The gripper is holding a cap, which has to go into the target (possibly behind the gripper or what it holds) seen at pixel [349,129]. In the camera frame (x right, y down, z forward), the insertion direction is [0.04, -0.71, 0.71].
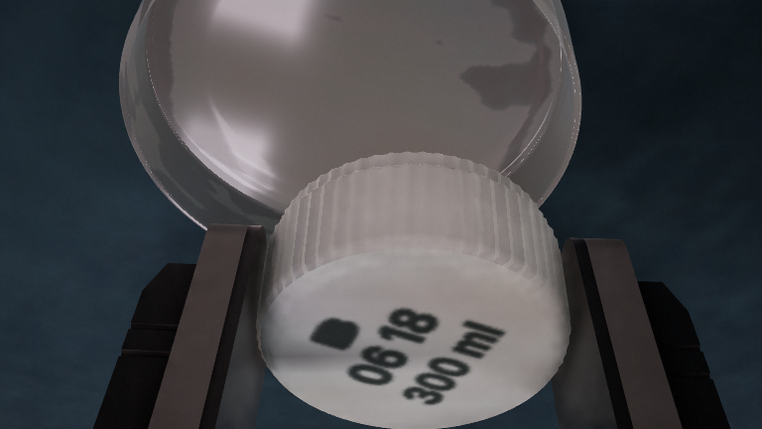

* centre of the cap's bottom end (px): [412, 253]
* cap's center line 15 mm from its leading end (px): [411, 339]
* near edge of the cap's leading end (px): [422, 149]
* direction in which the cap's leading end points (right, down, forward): [0.03, -0.71, 0.71]
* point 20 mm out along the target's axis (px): [338, 240]
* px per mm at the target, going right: 7.6
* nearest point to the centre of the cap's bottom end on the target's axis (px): [347, 154]
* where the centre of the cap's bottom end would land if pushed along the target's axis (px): [412, 227]
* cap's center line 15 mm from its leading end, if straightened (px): [411, 338]

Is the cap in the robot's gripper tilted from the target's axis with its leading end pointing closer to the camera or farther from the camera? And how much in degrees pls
0°

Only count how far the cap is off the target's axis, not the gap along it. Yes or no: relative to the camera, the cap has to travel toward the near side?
Yes

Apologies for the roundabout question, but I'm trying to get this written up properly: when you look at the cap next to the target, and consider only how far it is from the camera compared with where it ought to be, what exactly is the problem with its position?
It's too far from the camera

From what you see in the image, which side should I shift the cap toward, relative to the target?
The left

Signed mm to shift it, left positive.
9.4 mm
